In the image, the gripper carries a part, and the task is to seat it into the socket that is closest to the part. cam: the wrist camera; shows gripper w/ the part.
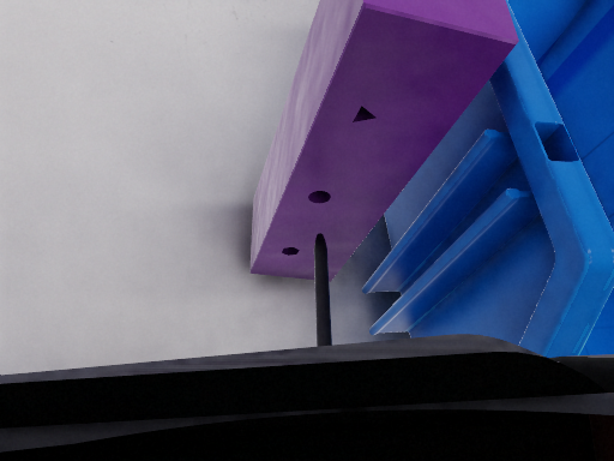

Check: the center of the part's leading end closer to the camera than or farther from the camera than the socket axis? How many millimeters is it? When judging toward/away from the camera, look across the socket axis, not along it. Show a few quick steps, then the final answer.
Leading end at [320, 234], socket at [319, 197]
Gap along the axis ≈ 9.4 mm
Pushed straight in, it lands at [319, 208]
Its miss has a component of 11.4 px farther from the camera
Scale that way ≈ 1.71 px/mm
Offset = 11.4 / 1.71 = 6.7 mm
So: farther, 6.7 mm

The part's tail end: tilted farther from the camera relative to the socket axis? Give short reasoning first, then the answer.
If it were straight, the part would be seen about 61° from end-on
It's seen about 52° from end-on
Its tail end leans 61 - 52 = 9° closer to the camera, so its leading end points farther from the camera
So: no

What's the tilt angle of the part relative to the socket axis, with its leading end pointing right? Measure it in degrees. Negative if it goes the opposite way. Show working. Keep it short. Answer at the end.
Leading end at [320, 234]
30 mm back along its center line: [323, 320]
If it were straight, that would be at [322, 326]
The difference has a component of 0.8 px right
At about 3.57 px/mm, that's 0.8 / 3.57 = 0.2 mm
Its tail end leans asin(0.2 / 30) = 0° that way
So: 0

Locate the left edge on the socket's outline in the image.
[308, 197]

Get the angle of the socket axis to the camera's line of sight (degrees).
57°

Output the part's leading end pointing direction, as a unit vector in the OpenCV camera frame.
[-0.02, -0.79, 0.62]
